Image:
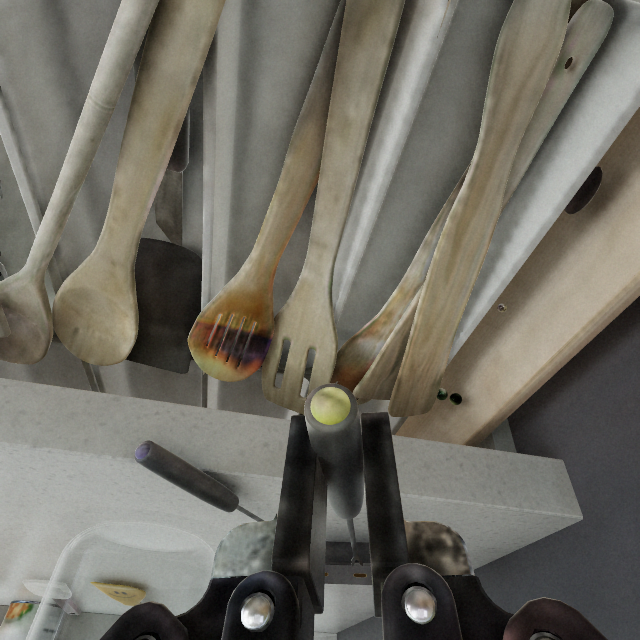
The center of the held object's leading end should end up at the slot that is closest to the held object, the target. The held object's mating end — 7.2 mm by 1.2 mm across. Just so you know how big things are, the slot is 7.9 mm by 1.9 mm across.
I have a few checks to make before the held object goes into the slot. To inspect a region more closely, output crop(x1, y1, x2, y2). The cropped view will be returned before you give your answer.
crop(300, 520, 400, 620)
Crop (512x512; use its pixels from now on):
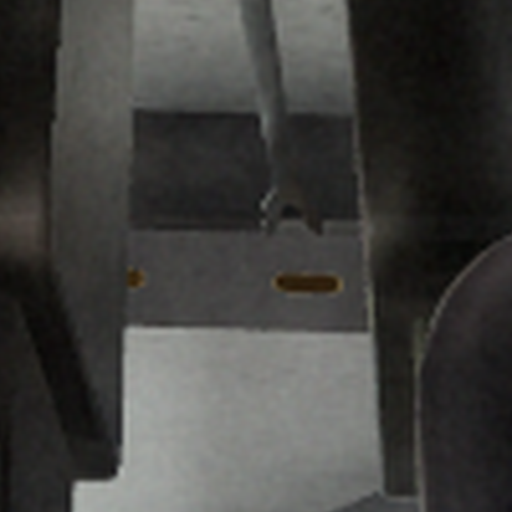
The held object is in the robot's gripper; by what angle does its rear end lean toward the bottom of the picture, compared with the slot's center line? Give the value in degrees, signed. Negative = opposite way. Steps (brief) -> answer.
Leading end at (293, 232)
50 mm back along its center line: (282, 163)
If it were straight, that would be at (293, 260)
The difference has a component of 96.9 px toward the top of the picture
At about 11.18 px/mm, that's 96.9 / 11.18 = 8.7 mm
Its rear end leans asin(8.7 / 50) = 10° that way, so its leading end points toward the bottom of the picture
=> -10
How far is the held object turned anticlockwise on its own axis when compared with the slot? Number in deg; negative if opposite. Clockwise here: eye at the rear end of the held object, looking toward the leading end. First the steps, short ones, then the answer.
Across its leading end, its midline runs from (265, 232) to (322, 231)
Matched to the slot, that would run from (265, 231) to (322, 233)
So it's rolled about 2° anticlockwise
=> +2
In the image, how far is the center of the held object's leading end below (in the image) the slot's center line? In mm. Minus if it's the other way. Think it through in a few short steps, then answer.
Leading end at (293, 232), slot at (307, 283)
Gap along the axis ≈ 18.2 mm
Pushed straight in, it lands at (294, 224)
Its miss has a component of 59.2 px toward the top of the picture
Scale that way ≈ 9.0 px/mm
Offset = 59.2 / 9.0 = 6.6 mm
=> -6.6
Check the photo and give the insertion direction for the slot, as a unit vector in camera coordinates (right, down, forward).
[0.08, 0.45, 0.89]
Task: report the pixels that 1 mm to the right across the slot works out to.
7.8
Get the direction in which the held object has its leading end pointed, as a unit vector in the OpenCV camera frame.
[0.09, 0.60, 0.80]
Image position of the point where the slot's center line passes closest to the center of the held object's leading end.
(308, 295)
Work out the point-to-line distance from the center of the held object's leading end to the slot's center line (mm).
6.7
